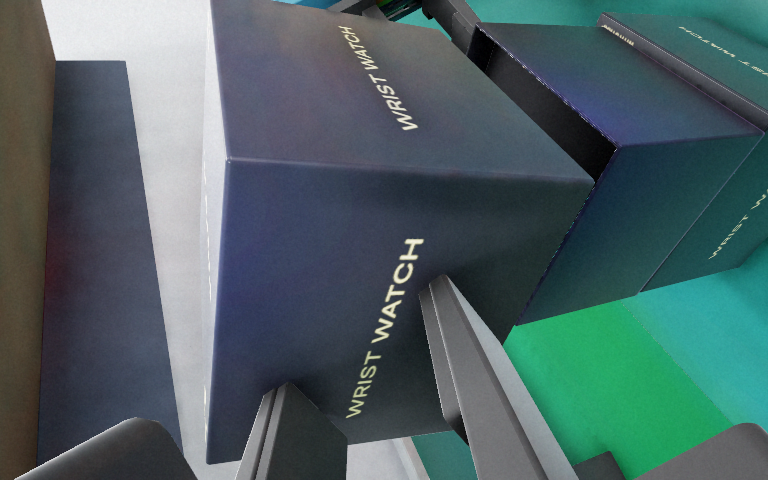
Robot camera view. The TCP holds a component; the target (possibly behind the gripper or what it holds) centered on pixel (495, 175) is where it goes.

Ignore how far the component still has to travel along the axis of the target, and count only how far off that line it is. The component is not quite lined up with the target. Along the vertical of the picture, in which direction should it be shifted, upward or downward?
Upward
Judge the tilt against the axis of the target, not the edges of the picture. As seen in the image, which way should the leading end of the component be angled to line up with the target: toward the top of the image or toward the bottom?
top
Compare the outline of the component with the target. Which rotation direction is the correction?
Clockwise
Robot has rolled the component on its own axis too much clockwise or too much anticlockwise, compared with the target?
anticlockwise
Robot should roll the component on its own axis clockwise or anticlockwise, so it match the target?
clockwise
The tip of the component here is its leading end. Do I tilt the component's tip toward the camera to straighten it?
No.
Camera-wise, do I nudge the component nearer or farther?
farther
